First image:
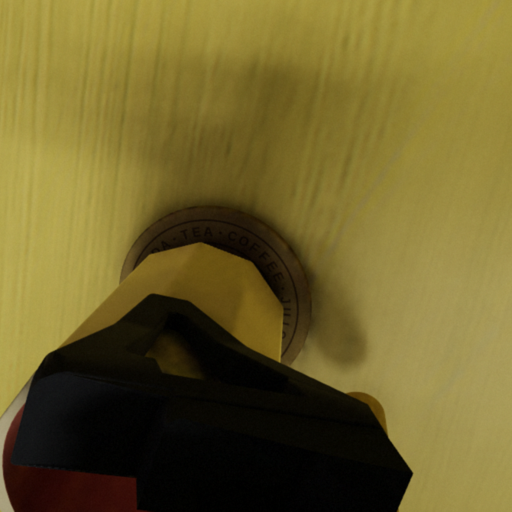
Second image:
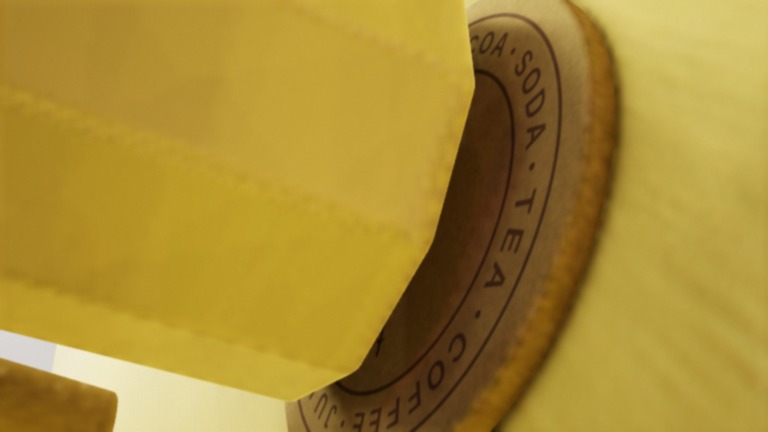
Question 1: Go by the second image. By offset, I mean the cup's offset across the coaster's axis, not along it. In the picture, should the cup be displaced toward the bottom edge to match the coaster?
Yes

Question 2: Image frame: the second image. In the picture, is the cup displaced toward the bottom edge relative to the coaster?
No

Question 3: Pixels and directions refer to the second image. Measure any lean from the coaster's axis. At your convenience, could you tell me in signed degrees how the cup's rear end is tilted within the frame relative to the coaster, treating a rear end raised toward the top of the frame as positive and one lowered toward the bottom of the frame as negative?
-4°

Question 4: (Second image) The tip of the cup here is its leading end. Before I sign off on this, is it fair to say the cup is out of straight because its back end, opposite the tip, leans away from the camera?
Yes

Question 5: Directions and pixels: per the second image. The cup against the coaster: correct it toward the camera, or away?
toward the camera

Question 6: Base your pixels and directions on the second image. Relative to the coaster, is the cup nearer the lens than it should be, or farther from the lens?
Farther

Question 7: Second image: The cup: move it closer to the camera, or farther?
Closer
